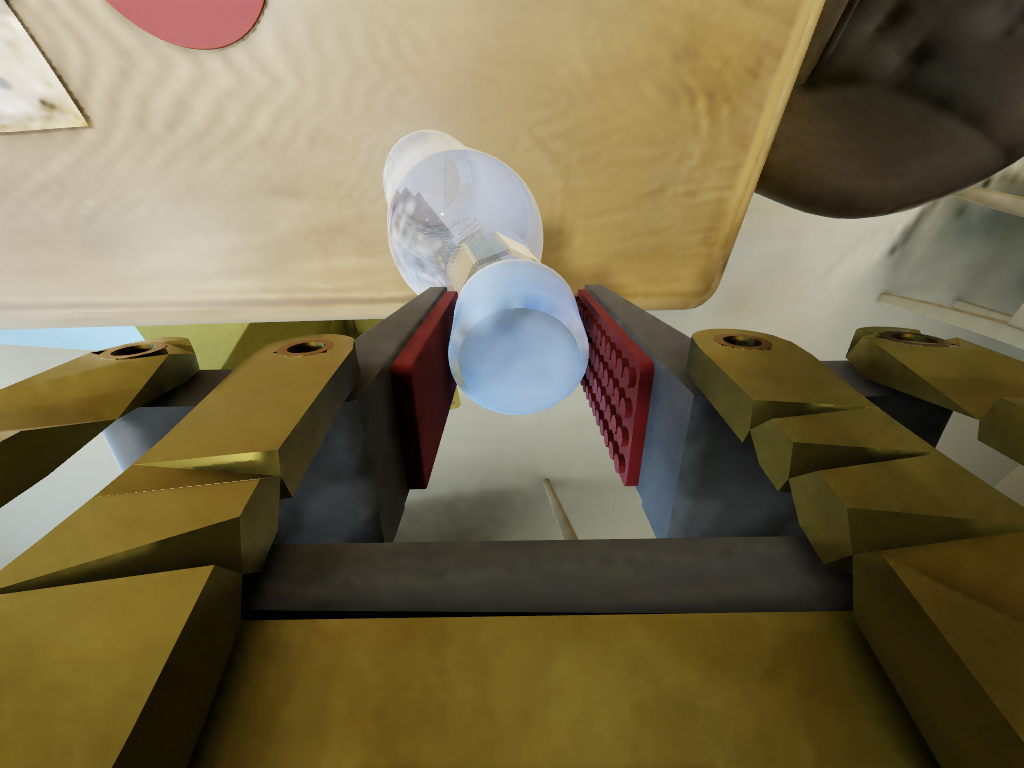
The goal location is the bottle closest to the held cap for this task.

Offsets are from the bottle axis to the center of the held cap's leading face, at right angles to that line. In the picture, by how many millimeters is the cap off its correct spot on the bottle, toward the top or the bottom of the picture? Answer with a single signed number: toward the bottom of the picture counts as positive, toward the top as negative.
+1.8 mm
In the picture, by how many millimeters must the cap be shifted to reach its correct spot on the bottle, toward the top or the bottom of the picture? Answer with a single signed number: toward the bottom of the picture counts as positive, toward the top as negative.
-1.8 mm
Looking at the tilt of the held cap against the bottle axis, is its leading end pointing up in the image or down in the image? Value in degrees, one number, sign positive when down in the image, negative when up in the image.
-0.6
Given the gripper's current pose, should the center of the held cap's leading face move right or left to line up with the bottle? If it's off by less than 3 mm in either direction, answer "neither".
neither
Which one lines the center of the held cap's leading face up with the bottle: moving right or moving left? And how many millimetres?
Left, 0.1 mm
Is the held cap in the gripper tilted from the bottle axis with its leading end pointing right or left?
Right
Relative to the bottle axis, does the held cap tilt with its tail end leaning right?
No
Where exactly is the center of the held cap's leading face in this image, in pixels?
(515, 318)
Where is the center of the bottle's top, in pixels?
(505, 296)
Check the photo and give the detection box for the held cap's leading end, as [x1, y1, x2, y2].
[455, 257, 576, 368]
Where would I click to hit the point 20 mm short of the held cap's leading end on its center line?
(518, 358)
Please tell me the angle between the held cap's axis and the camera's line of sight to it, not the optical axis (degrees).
26.1°
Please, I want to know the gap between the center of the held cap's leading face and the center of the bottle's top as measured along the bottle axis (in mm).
10.2 mm
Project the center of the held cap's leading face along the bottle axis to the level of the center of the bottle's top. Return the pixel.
(506, 302)
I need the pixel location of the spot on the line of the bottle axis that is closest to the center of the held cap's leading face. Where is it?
(515, 311)
